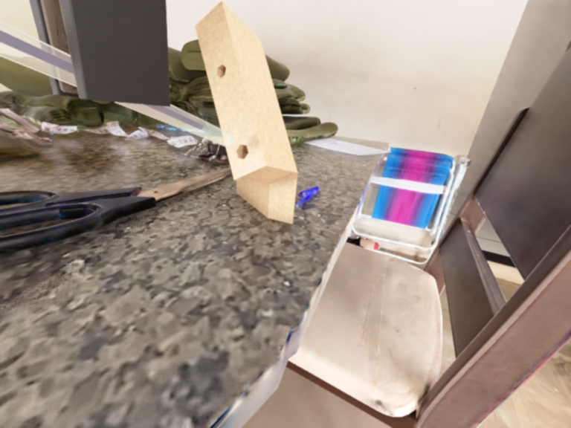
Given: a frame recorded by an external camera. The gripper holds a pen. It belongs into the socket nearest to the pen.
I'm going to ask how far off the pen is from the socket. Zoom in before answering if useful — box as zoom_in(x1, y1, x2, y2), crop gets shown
zoom_in(170, 90, 270, 190)
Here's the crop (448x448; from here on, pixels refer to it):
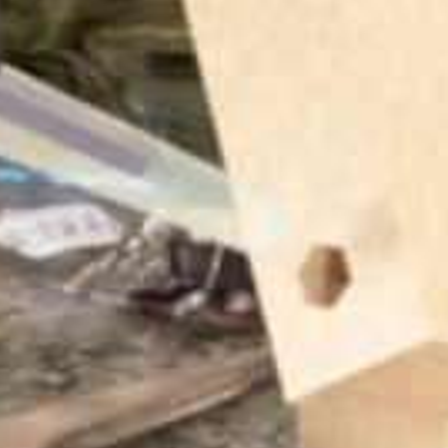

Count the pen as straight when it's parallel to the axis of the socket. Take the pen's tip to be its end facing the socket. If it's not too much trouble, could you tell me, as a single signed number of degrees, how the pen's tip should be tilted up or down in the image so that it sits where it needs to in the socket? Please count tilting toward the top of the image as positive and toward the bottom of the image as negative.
+5°

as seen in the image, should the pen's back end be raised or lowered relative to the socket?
it should be lowered.
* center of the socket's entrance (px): (323, 276)
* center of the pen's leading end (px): (264, 227)
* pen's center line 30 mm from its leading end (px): (61, 138)
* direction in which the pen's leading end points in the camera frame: [0.45, 0.03, 0.89]
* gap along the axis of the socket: 12 mm
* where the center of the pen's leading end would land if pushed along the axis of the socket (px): (328, 247)
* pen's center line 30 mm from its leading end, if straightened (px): (57, 162)
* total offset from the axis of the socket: 4 mm
